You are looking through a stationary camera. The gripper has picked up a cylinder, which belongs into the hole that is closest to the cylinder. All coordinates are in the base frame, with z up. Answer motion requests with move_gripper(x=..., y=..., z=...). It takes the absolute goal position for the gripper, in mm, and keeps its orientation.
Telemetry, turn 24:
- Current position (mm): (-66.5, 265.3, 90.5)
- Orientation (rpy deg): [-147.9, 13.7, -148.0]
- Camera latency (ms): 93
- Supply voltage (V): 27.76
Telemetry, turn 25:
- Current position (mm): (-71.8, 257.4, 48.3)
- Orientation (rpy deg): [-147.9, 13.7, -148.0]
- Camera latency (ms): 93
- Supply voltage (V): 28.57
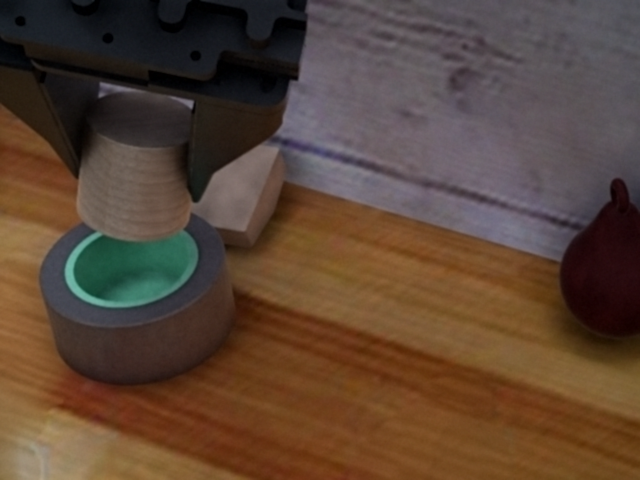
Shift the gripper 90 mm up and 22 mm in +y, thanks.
move_gripper(x=-71.8, y=279.4, z=138.3)

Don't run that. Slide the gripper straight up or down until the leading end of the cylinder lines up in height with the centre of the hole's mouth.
move_gripper(x=-71.8, y=257.4, z=30.5)

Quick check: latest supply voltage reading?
28.57 V

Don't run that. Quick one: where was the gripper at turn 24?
(-66.5, 265.3, 90.5)
